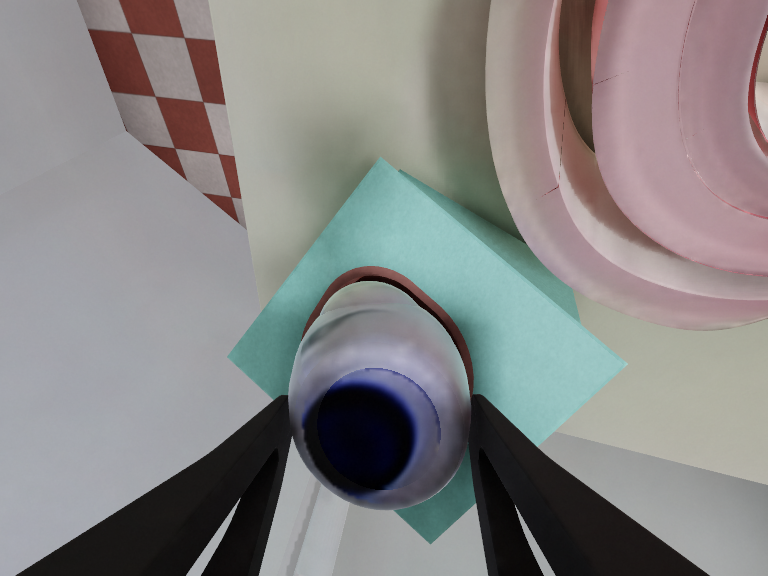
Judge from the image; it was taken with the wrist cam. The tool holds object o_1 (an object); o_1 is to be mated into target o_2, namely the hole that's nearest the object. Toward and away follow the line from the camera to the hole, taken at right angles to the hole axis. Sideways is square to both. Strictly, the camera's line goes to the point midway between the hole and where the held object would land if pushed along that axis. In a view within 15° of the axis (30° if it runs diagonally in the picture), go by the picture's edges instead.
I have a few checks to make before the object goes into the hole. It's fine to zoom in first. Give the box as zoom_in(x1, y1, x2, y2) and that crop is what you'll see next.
zoom_in(310, 230, 610, 530)
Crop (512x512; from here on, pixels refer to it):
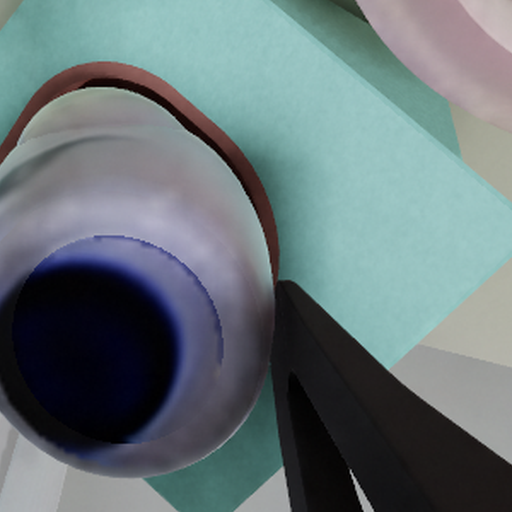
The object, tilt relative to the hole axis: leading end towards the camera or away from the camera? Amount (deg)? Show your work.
Leading end at [122, 241]
30 mm back along its center line: [120, 301]
If it were straight, that would be at [89, 301]
The difference has a component of 13.9 px towards the camera
At about 5.47 px/mm, that's 13.9 / 5.47 = 2.5 mm
Its tail end leans asin(2.5 / 30) = 5° that way, so its leading end points away from the camera
So: Away, 5°
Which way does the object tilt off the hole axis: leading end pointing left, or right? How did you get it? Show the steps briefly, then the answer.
Leading end at [122, 241]
30 mm back along its center line: [120, 301]
If it were straight, that would be at [89, 301]
The difference has a component of 26.6 px right
At about 5.95 px/mm, that's 26.6 / 5.95 = 4.5 mm
Its tail end leans asin(4.5 / 30) = 9° that way, so its leading end points left
So: Left
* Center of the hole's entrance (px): [126, 229]
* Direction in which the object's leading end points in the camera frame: [0.01, -0.11, 0.99]
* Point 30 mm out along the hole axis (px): [96, 281]
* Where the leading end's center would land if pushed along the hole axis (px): [128, 230]
